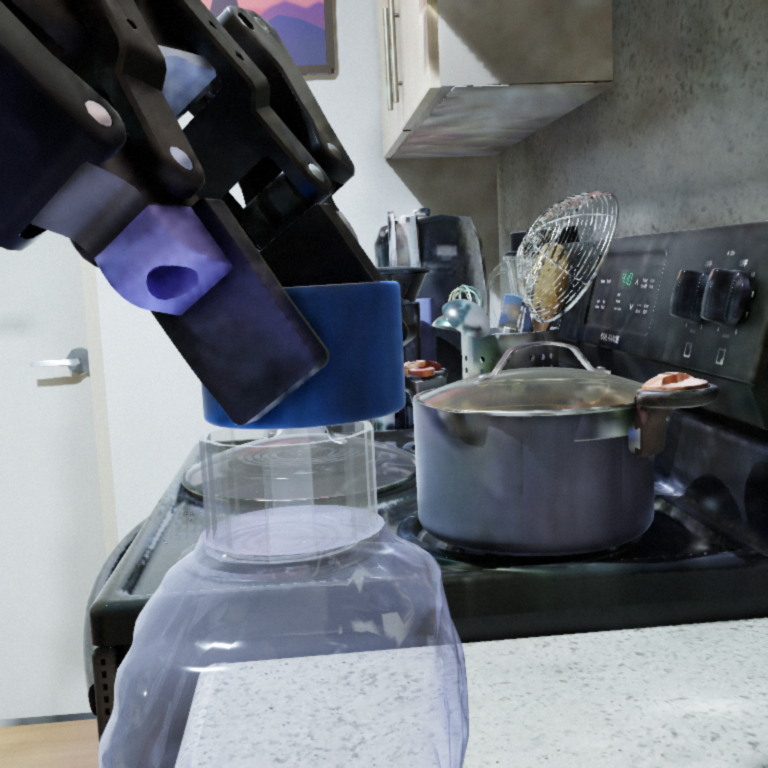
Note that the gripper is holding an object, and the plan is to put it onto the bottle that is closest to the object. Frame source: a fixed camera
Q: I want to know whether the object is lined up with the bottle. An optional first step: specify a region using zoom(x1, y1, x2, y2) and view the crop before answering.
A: zoom(160, 190, 570, 600)
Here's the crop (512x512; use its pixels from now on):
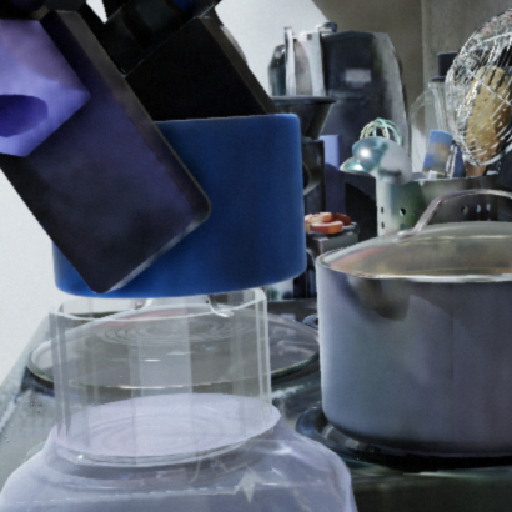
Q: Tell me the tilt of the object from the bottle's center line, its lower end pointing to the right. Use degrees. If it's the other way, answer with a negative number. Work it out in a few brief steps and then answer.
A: Lower end at [182, 280]
20 mm back along its center line: [174, 160]
If it were straight, that would be at [174, 160]
The difference has a component of 0.2 px to the left
At about 6.09 px/mm, that's 0.2 / 6.09 = 0.0 mm
Its upper end leans asin(0.0 / 20) = 0° that way
Answer: 0
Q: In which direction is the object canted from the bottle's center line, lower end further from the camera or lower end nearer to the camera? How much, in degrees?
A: 1 deg nearer
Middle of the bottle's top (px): [158, 300]
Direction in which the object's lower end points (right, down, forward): [0.05, 0.99, 0.11]
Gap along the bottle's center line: 2.9 mm
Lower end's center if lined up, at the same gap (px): [157, 283]
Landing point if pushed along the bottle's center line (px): [183, 298]
